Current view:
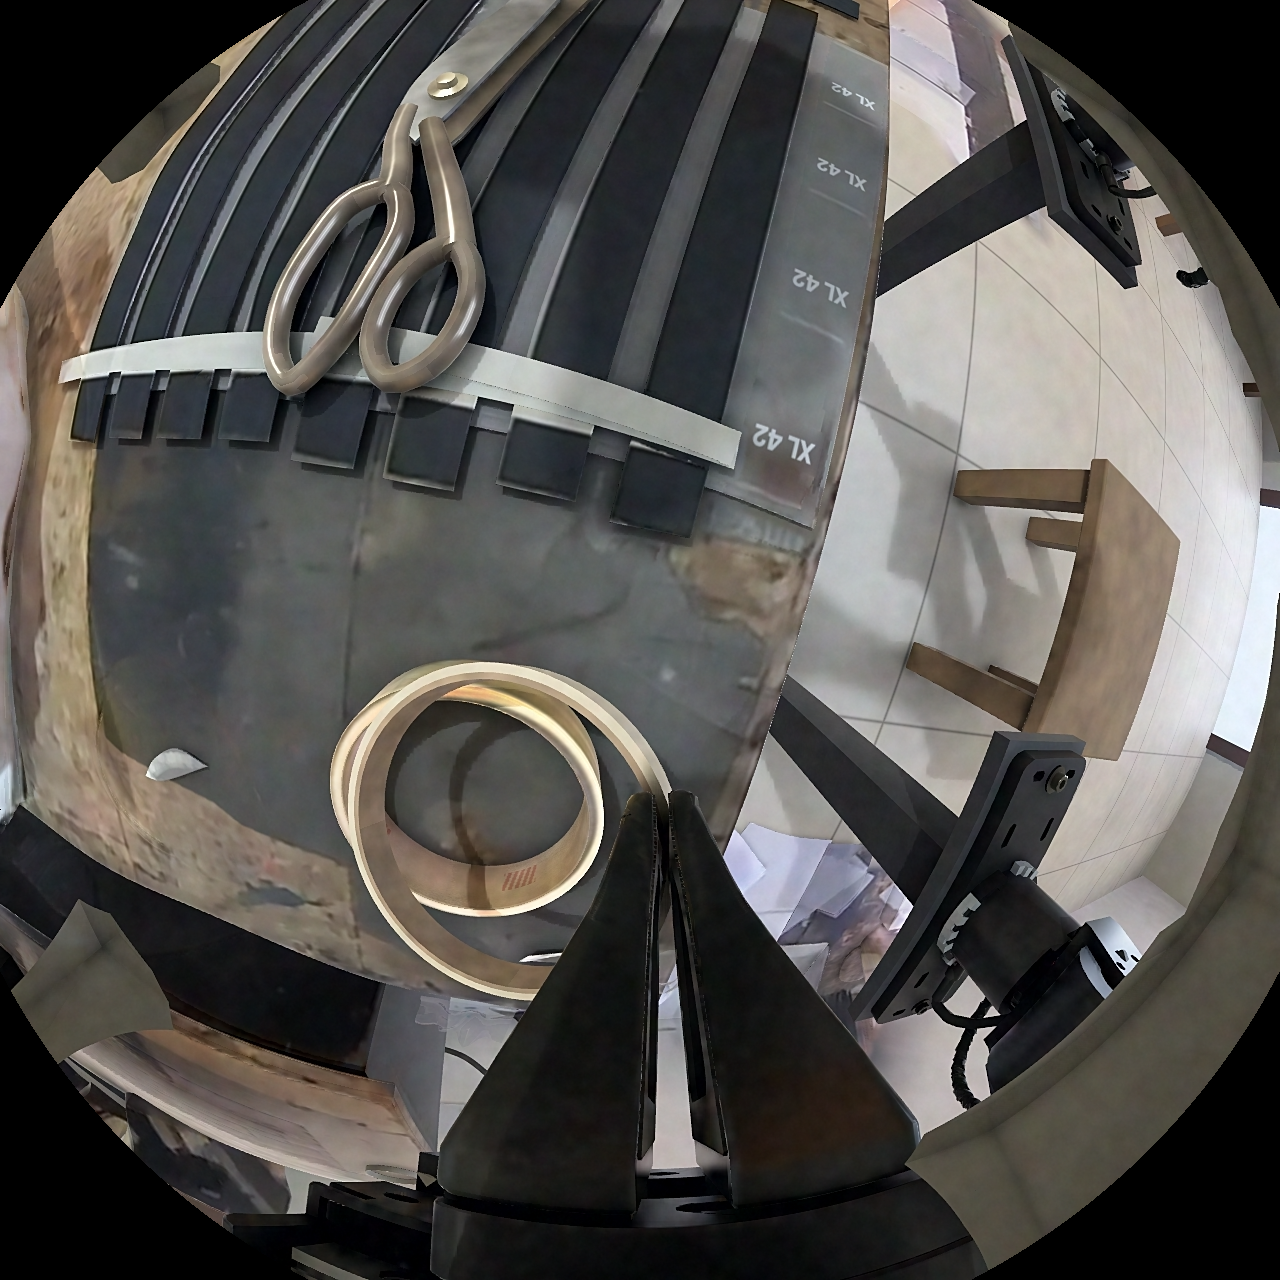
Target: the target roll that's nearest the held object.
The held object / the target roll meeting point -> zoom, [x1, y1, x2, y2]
[100, 570, 780, 1250]
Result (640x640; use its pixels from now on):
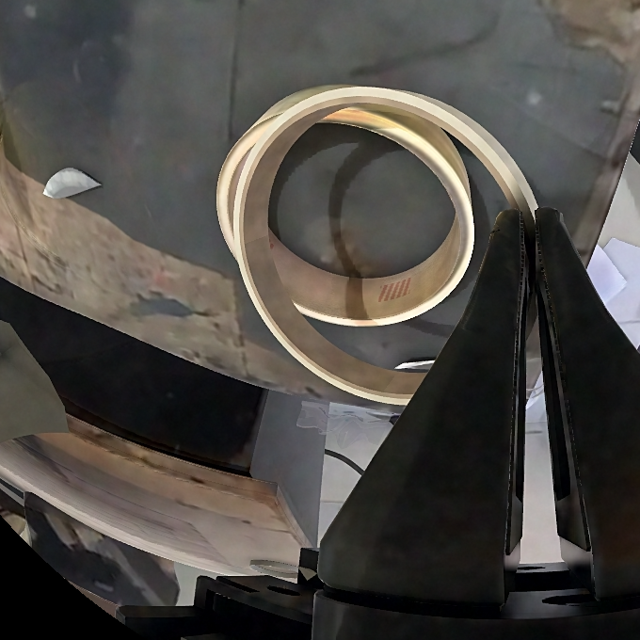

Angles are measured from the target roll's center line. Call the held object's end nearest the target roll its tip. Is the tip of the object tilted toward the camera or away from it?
away

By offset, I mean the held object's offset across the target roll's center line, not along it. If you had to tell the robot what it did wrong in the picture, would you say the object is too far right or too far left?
I'd say it's too far right.

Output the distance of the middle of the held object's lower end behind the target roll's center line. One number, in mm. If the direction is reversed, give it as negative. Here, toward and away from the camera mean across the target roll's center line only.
-19.1

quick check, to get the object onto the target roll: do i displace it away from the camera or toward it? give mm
away from the camera, 19.1 mm

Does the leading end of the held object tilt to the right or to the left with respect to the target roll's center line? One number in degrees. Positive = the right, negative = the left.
21

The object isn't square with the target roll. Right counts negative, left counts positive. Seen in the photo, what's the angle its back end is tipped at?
21°
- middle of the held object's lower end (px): (384, 248)
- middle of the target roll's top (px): (339, 234)
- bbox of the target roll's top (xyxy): [216, 108, 473, 327]
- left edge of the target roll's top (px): (215, 192)
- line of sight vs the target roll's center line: 37 deg
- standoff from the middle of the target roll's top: 25.3 mm
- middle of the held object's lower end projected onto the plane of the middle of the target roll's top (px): (393, 201)
